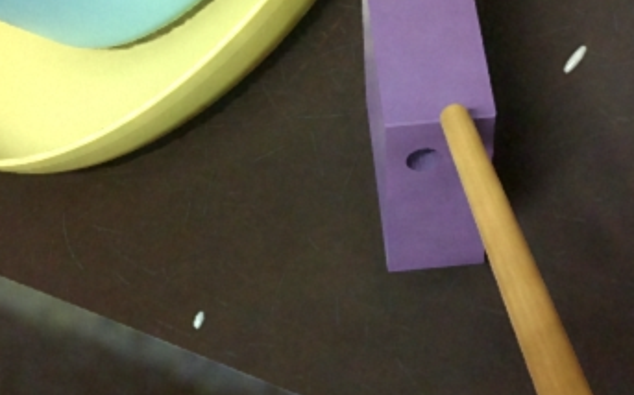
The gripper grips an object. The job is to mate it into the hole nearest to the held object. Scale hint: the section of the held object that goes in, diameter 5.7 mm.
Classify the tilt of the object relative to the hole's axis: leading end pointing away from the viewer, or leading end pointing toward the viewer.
Away
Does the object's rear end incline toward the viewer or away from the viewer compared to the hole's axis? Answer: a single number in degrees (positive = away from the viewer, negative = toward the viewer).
-15
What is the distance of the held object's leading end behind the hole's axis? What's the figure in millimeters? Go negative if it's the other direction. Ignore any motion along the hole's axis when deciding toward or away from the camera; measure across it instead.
-13.1
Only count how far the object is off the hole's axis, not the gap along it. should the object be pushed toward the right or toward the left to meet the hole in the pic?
toward the left
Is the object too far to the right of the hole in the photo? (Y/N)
Y
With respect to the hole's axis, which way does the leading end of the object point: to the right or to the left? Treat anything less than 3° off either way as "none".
Left
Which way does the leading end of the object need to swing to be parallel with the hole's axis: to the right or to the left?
Right
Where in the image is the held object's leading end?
(453, 113)
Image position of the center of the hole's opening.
(424, 159)
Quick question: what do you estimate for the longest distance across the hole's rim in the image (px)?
37
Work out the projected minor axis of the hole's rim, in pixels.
22
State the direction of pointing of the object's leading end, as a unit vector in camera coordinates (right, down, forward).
[-0.14, -0.64, 0.76]
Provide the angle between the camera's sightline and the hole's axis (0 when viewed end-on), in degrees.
53
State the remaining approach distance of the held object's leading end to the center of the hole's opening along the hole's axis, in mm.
1.2 mm
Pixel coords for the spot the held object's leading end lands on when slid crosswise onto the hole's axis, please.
(424, 165)
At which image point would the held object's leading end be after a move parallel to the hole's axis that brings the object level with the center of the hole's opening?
(452, 108)
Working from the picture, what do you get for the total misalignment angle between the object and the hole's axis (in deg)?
16
